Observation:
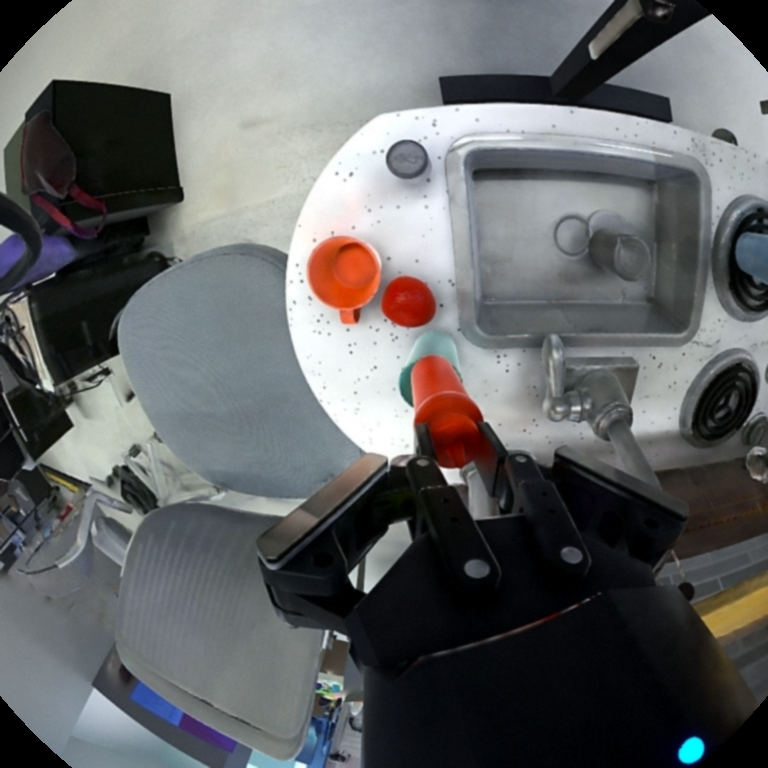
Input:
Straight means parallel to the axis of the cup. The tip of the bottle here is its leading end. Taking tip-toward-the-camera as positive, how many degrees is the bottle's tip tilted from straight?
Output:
-7 degrees

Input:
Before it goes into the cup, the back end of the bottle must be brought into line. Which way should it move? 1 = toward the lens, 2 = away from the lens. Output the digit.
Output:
2

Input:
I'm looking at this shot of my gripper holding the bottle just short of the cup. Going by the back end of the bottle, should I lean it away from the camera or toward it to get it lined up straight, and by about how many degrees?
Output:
Away from the camera, 7°

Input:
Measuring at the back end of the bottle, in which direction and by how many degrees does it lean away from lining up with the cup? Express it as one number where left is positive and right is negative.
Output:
-10°

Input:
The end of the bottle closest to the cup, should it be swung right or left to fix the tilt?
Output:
It should be swung right.

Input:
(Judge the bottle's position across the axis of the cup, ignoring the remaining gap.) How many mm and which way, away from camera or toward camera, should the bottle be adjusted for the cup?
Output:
11.7 mm away from the camera.

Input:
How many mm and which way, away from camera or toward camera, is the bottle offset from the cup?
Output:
11.7 mm toward the camera.
